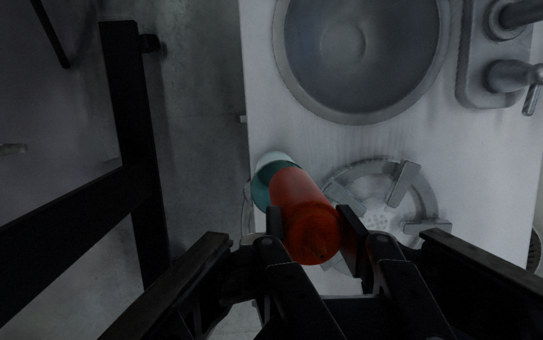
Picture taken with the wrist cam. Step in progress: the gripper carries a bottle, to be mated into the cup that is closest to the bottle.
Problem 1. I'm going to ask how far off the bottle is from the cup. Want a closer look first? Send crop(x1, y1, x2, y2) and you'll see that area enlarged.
crop(240, 130, 390, 280)
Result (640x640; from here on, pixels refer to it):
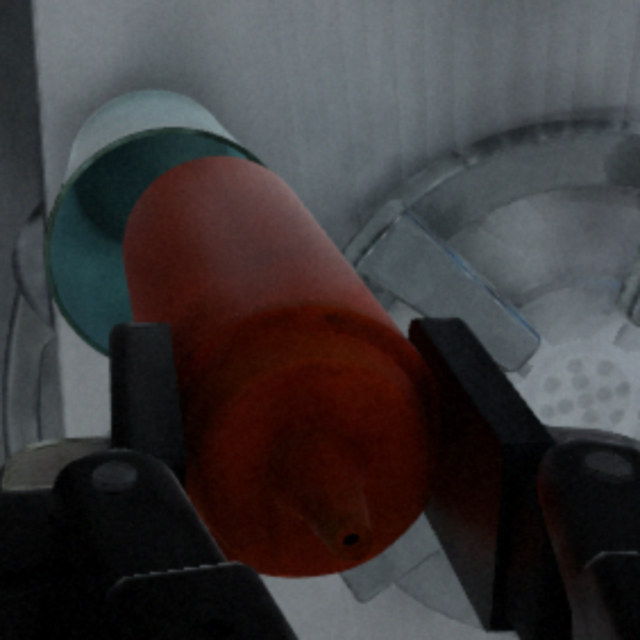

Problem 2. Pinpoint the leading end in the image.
(216, 246)

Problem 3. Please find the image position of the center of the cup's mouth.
(171, 252)

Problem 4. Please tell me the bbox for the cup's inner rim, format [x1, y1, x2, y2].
[49, 133, 292, 366]

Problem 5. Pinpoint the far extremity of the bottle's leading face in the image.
(241, 331)

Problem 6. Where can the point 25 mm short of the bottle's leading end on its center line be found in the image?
(235, 289)

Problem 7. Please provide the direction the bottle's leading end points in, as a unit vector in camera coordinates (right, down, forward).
[-0.06, -0.23, 0.97]

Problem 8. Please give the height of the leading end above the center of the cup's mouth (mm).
5.6

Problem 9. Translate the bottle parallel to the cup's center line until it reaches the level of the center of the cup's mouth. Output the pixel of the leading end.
(213, 237)

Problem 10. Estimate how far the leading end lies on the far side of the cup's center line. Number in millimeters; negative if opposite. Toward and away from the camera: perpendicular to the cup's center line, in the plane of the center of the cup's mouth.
-0.5

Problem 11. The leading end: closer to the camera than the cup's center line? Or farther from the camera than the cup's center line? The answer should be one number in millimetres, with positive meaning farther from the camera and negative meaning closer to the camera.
-0.5

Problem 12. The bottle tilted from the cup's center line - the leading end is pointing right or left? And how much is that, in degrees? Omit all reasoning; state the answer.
1° left

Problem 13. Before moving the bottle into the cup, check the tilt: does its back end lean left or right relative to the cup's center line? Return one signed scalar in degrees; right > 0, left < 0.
1
